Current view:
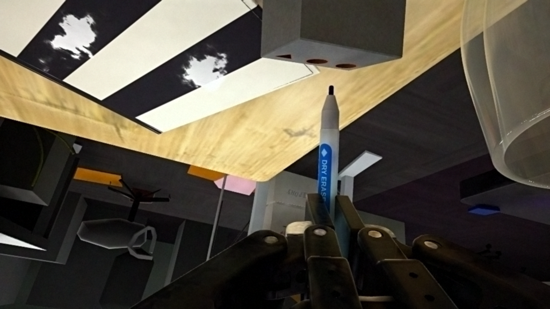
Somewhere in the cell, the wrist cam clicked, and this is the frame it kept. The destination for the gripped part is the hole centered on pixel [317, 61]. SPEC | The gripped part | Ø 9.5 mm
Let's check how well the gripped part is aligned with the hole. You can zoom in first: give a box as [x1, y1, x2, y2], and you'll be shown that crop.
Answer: [260, 20, 400, 160]
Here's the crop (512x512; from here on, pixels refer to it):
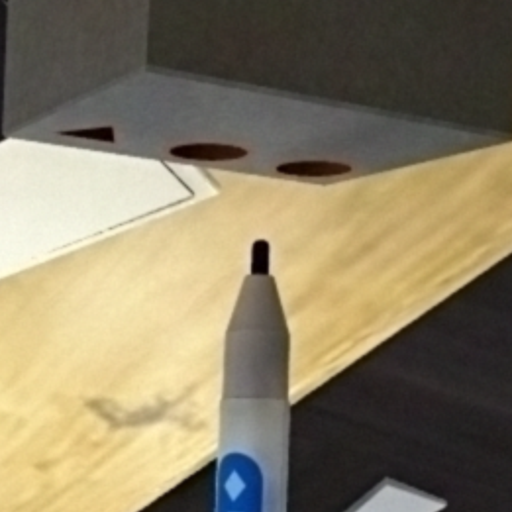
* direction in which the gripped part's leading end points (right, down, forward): [0.04, -1.00, 0.02]
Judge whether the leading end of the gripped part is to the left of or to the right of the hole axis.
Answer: right
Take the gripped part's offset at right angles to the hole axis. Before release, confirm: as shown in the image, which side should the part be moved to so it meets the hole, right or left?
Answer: Left
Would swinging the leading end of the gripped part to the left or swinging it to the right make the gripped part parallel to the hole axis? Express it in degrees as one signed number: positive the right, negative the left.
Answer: +1
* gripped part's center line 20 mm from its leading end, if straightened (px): (253, 386)
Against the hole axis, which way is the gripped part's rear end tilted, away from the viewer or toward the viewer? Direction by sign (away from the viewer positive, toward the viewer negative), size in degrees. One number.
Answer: -5
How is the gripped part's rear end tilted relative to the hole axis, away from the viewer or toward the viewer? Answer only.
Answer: toward
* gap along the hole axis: 12 mm
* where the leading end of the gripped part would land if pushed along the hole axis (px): (265, 153)
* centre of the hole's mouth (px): (208, 152)
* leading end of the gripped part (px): (261, 240)
